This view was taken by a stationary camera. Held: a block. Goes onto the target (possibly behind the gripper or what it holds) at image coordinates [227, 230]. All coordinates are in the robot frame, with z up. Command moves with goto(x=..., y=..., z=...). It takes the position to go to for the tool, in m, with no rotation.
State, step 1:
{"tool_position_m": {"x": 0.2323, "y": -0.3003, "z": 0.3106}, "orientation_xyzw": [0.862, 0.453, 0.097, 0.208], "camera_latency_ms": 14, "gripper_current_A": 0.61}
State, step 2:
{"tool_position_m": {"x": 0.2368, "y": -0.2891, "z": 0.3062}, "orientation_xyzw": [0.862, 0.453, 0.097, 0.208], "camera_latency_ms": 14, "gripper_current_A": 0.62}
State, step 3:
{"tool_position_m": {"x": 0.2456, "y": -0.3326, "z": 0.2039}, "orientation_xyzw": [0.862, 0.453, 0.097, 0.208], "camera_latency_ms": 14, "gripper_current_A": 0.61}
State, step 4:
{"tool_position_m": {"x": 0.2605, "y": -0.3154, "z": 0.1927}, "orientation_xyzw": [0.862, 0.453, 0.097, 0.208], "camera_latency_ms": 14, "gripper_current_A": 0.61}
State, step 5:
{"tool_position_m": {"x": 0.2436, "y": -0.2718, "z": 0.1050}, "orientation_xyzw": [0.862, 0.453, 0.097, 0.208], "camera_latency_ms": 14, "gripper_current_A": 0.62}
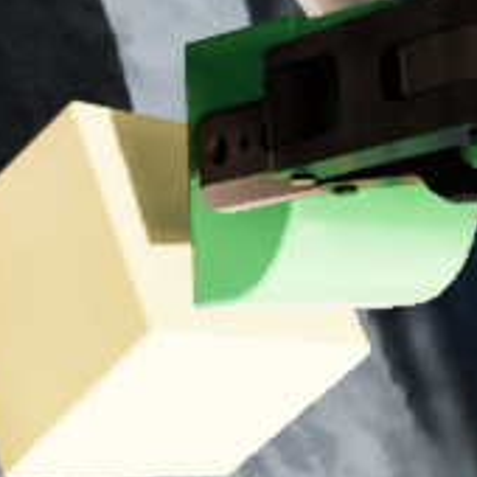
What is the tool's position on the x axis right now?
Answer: 0.2436
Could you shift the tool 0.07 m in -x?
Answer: goto(x=0.1736, y=-0.2718, z=0.1050)
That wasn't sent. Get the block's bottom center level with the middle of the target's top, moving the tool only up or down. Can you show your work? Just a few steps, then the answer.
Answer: Now at {"x": 0.2436, "y": -0.2718, "z": 0.1050}
Move by {"x": 0.0000, "y": 0.0000, "z": -0.0245}
x: 0.2436 + 0.0000 = 0.2436
y: -0.2718 + 0.0000 = -0.2718
z: 0.1050 - 0.0245 = 0.0805
Answer: goto(x=0.2436, y=-0.2718, z=0.0805)
